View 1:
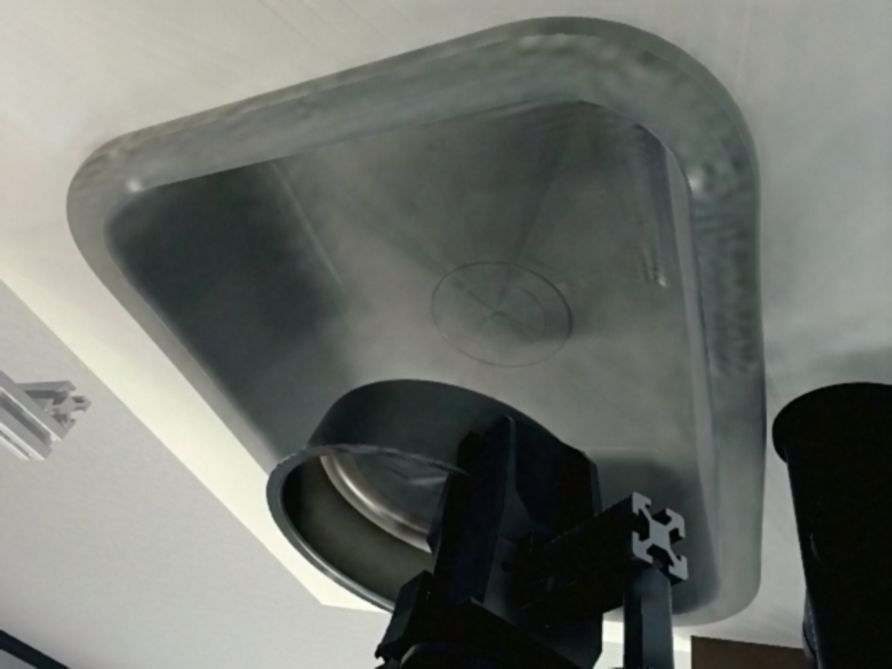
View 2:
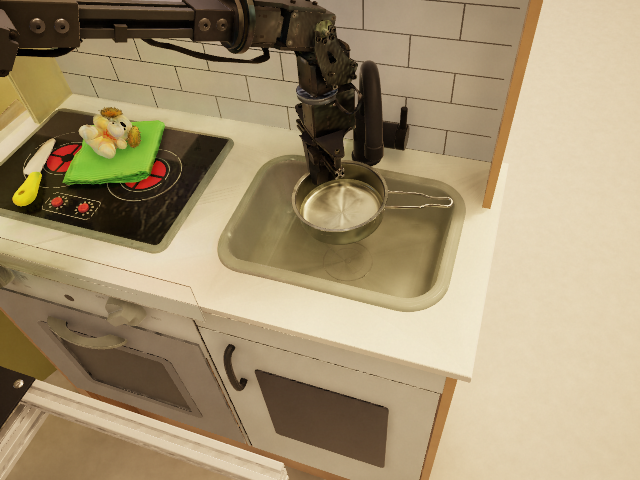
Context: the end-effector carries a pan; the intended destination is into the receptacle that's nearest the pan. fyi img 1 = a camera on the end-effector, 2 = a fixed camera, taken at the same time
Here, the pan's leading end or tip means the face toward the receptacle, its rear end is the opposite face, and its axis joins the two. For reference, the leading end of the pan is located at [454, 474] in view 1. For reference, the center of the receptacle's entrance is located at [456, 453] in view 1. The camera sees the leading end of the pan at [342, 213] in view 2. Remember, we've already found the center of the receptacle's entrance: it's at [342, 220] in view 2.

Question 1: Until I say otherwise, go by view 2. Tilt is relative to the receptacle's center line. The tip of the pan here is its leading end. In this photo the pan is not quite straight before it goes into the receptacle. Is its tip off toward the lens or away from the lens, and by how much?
Away from the lens, 2°
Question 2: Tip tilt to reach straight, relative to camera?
2° toward the camera.
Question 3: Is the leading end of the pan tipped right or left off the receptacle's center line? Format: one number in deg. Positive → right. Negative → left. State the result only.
4
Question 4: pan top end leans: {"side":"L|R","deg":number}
{"side":"L","deg":4}
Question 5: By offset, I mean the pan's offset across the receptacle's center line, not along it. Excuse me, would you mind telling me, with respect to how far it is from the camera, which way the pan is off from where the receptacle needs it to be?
Too far from the camera
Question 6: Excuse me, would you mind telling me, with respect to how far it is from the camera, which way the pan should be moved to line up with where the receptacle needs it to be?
Nearer the camera
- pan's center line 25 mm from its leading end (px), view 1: [428, 543]
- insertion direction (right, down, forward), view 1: [0.25, -0.69, 0.68]
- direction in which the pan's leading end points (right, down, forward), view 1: [0.31, -0.66, 0.69]
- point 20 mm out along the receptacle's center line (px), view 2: [342, 207]
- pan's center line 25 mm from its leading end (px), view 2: [339, 197]
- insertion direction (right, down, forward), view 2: [0.07, 0.65, 0.76]
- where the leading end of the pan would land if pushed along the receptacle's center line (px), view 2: [342, 218]
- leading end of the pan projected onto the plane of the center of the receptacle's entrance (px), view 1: [460, 451]
